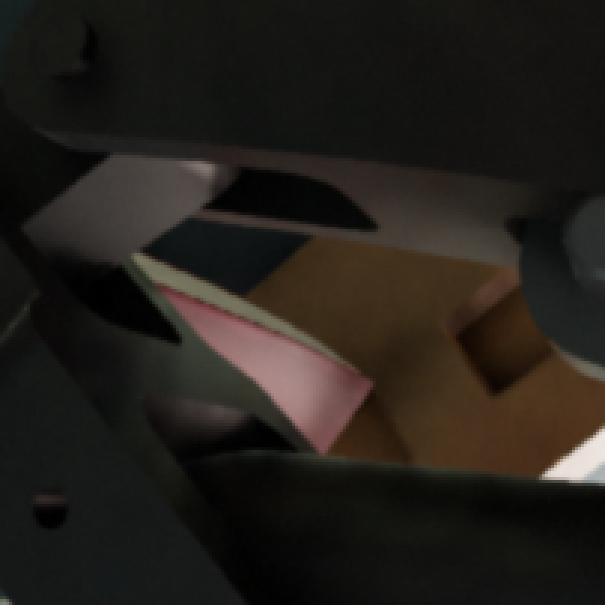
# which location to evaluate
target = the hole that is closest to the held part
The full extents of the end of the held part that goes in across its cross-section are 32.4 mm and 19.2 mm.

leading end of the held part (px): [303, 420]
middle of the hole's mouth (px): [329, 466]
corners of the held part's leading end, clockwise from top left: [317, 338], [376, 384], [289, 503], [235, 453]
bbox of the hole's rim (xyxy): [251, 380, 415, 551]
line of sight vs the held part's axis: 31 degrees
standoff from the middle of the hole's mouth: 20 mm
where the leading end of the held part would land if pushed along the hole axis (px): [344, 438]
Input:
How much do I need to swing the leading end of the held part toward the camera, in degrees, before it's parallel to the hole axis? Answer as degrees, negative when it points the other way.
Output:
2
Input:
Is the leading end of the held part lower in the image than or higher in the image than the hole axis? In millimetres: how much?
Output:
higher, 8 mm
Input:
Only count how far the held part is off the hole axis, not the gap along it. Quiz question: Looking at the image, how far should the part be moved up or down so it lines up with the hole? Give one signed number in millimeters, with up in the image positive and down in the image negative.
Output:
-8 mm
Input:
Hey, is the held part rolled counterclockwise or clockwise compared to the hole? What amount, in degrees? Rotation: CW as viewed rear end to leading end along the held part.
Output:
counterclockwise, 18 degrees
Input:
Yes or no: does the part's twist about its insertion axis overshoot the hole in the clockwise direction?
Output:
No
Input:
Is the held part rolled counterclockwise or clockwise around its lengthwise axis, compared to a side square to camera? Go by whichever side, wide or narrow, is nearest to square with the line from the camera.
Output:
clockwise
